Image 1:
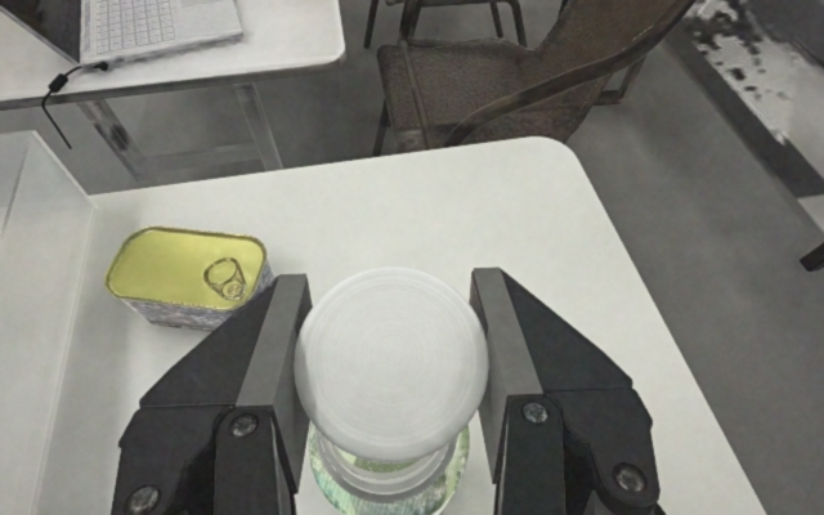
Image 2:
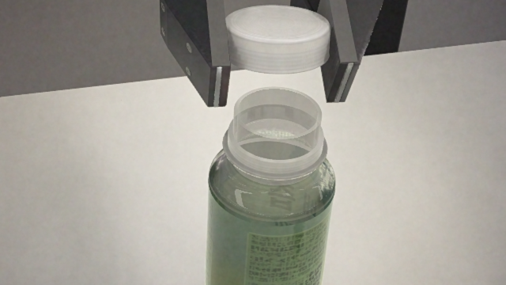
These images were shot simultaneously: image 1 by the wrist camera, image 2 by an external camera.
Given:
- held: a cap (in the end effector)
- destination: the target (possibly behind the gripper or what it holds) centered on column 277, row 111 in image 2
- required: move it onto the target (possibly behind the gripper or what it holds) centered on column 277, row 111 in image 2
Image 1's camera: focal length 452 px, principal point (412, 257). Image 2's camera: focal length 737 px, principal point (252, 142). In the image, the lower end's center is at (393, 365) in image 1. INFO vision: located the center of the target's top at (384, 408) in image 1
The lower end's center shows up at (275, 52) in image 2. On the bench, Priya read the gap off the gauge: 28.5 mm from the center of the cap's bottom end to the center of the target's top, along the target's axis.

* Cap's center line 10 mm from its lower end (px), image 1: (391, 357)
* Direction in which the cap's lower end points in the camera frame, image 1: [-0.02, 0.39, 0.92]
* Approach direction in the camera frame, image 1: [0.00, 0.54, 0.84]
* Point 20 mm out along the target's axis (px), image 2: (281, 68)
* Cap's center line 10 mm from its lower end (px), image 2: (276, 26)
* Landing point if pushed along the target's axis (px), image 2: (270, 115)
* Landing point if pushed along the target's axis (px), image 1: (396, 400)
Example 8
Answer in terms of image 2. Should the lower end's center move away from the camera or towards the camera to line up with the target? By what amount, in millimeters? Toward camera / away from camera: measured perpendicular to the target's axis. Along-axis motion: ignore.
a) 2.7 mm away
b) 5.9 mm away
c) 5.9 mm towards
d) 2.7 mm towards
a
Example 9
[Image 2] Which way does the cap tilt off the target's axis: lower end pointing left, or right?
Right
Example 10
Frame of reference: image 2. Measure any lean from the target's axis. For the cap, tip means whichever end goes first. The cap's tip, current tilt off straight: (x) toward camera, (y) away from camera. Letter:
x
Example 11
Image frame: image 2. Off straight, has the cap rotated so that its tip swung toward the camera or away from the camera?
Toward the camera
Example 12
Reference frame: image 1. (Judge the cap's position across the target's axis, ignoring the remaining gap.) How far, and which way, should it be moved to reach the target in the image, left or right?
3.1 mm left
